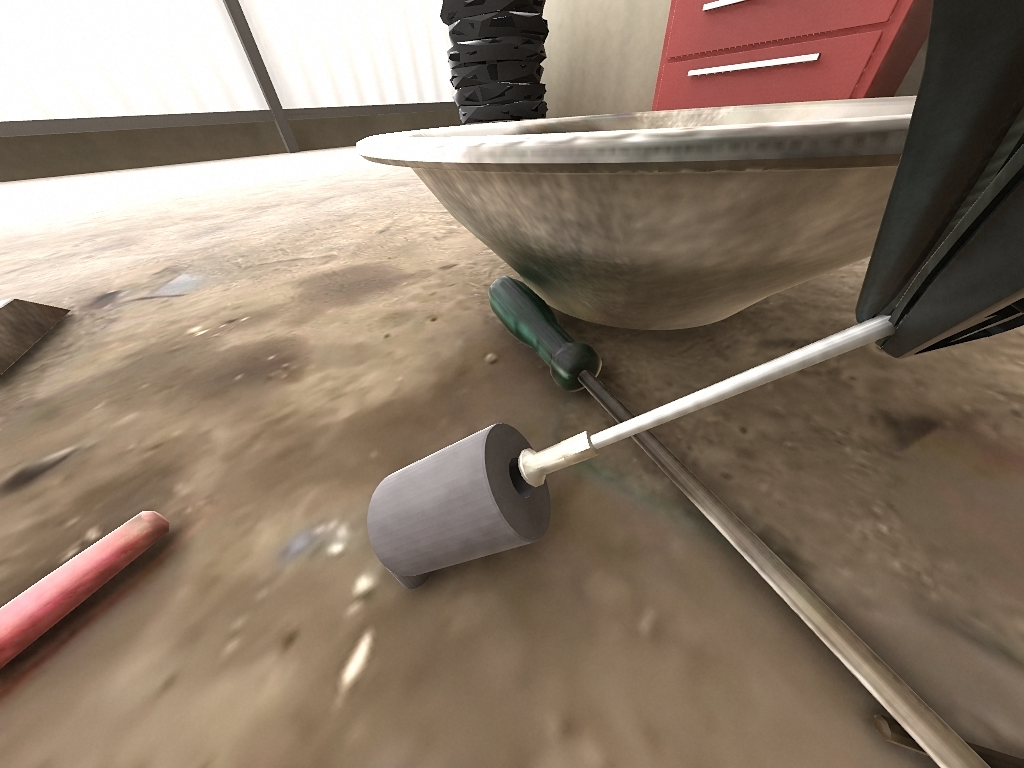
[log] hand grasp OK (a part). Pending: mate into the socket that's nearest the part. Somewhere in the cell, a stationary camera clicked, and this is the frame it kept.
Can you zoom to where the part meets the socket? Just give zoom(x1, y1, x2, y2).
zoom(480, 360, 660, 540)
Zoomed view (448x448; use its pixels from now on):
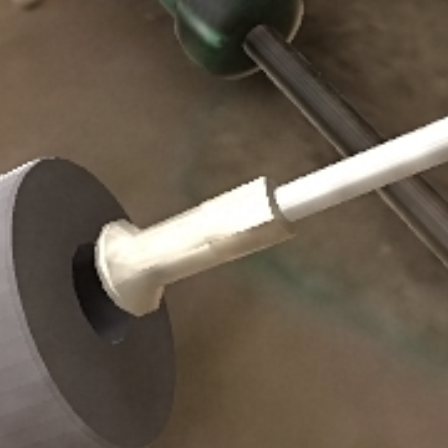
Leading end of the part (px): [115, 273]
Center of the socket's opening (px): [101, 291]
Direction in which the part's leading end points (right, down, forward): [-0.76, 0.45, 0.47]
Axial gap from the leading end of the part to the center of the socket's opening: 4.1 mm
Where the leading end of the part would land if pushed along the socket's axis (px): [80, 286]
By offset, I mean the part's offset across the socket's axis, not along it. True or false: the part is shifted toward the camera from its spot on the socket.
True
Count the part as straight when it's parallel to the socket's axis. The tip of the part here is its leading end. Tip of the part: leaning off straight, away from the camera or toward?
Away
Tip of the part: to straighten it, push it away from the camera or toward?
Toward
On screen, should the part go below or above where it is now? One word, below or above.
below
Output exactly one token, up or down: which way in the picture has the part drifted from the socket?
up
